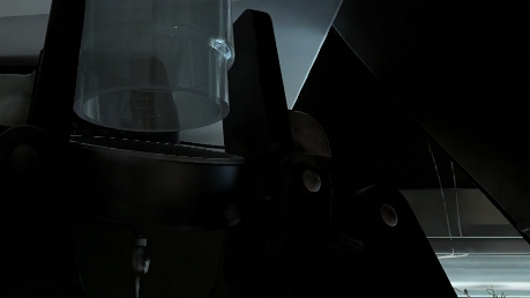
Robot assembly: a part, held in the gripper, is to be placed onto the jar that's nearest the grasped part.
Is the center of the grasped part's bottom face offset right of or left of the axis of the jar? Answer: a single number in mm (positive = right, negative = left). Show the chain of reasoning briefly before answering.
Leading end at (150, 146), jar at (152, 112)
Gap along the axis ≈ 8.4 mm
Pushed straight on, it lands at (151, 111)
Its miss has a component of 0.3 px left
Scale that way ≈ 4.04 px/mm
Offset = 0.3 / 4.04 = 0.1 mm
Answer: -0.1
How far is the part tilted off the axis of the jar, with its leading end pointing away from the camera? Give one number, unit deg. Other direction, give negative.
-16
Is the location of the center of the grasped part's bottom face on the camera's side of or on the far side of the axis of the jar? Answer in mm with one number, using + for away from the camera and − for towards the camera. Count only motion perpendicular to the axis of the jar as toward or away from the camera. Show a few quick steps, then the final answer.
Leading end at (150, 146), jar at (152, 112)
Gap along the axis ≈ 8.4 mm
Pushed straight on, it lands at (151, 111)
Its miss has a component of 0.8 px towards the camera
Scale that way ≈ 1.22 px/mm
Offset = 0.8 / 1.22 = 0.7 mm
Answer: -0.7
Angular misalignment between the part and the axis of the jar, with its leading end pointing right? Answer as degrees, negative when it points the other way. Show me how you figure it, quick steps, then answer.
Leading end at (150, 146)
10 mm back along its center line: (145, 190)
If it were straight, that would be at (149, 190)
The difference has a component of 4.3 px left
At about 4.36 px/mm, that's 4.3 / 4.36 = 1.0 mm
Its rear end leans asin(1.0 / 10) = 6° that way, so its leading end points right
Answer: +6
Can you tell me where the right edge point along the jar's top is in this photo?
(229, 113)
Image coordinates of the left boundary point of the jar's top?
(73, 111)
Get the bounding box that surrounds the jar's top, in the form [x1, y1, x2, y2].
[74, 85, 230, 132]
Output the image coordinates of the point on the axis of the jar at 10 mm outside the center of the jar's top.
(151, 153)
